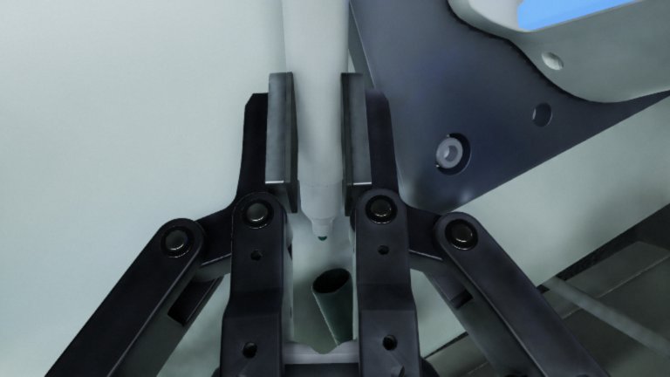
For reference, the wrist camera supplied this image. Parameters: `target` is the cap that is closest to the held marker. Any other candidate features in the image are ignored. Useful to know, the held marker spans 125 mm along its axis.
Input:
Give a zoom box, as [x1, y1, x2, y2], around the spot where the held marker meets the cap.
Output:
[280, 160, 430, 310]
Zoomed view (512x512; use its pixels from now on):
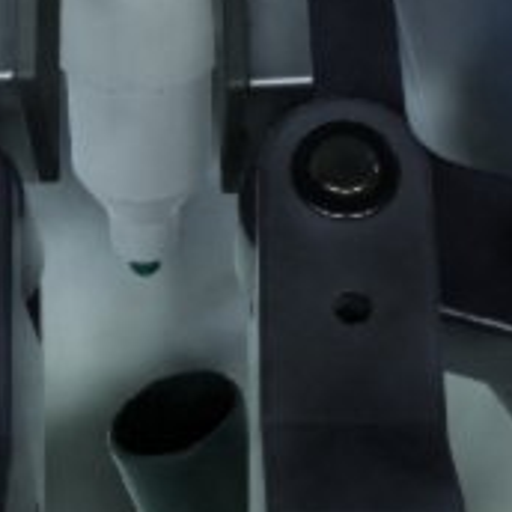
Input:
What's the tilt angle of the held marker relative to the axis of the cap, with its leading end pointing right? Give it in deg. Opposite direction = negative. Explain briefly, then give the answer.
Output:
Leading end at (145, 271)
30 mm back along its center line: (139, 48)
If it were straight, that would be at (48, 38)
The difference has a component of 77.0 px right
At about 9.56 px/mm, that's 77.0 / 9.56 = 8.1 mm
Its back end leans asin(8.1 / 30) = 16° that way, so its leading end points left
=> -16
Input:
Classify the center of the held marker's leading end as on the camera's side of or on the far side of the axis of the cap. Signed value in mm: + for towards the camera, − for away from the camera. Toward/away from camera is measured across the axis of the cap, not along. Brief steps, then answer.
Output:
Leading end at (145, 271), cap at (174, 413)
Gap along the axis ≈ 17.9 mm
Pushed straight in, it lands at (197, 396)
Its miss has a component of 6.3 px away from the camera
Scale that way ≈ 4.59 px/mm
Offset = 6.3 / 4.59 = 1.4 mm
=> -1.4
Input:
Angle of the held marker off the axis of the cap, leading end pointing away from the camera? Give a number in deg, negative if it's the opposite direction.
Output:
16
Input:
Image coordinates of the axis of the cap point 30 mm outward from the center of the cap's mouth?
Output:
(82, 197)
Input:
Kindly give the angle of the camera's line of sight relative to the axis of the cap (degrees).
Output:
58 degrees
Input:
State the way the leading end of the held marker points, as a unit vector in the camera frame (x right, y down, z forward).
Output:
[0.00, 0.83, 0.56]
